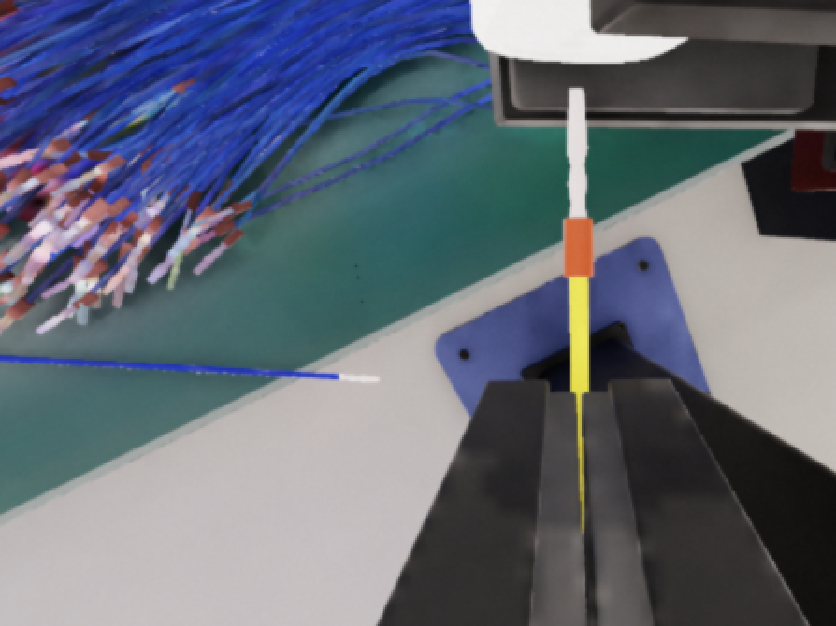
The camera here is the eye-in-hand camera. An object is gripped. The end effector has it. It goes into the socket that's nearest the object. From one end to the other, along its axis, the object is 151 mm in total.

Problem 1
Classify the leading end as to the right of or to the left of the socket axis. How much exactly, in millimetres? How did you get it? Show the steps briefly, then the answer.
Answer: Leading end at (576, 90), socket at (576, 47)
Gap along the axis ≈ 3.5 mm
Pushed straight in, it lands at (575, 49)
Its miss has a component of 0.6 px to the left
Scale that way ≈ 10.48 px/mm
Offset = 0.6 / 10.48 = 0.1 mm
Answer: left, 0.1 mm
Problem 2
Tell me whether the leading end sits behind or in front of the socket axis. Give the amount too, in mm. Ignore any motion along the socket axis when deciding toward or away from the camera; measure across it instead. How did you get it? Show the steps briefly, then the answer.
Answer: Leading end at (576, 90), socket at (576, 47)
Gap along the axis ≈ 3.5 mm
Pushed straight in, it lands at (575, 49)
Its miss has a component of 1.7 px away from the viewer
Scale that way ≈ 2.63 px/mm
Offset = 1.7 / 2.63 = 0.6 mm
Answer: behind, 0.6 mm
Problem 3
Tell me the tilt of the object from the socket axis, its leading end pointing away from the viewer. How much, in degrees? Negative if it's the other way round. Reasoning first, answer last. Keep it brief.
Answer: If it were straight, the object would be seen about 81° from end-on
It's seen about 72° from end-on
Its tail end leans 81 - 72 = 9° toward the viewer, so its leading end points away from the viewer
Answer: 9
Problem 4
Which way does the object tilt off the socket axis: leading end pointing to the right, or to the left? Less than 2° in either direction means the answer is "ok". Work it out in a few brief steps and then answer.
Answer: Leading end at (576, 90)
30 mm back along its center line: (580, 393)
If it were straight, that would be at (580, 384)
The difference has a component of 0.6 px to the left
At about 8.85 px/mm, that's 0.6 / 8.85 = 0.1 mm
Its tail end leans asin(0.1 / 30) = 0° that way
Answer: ok
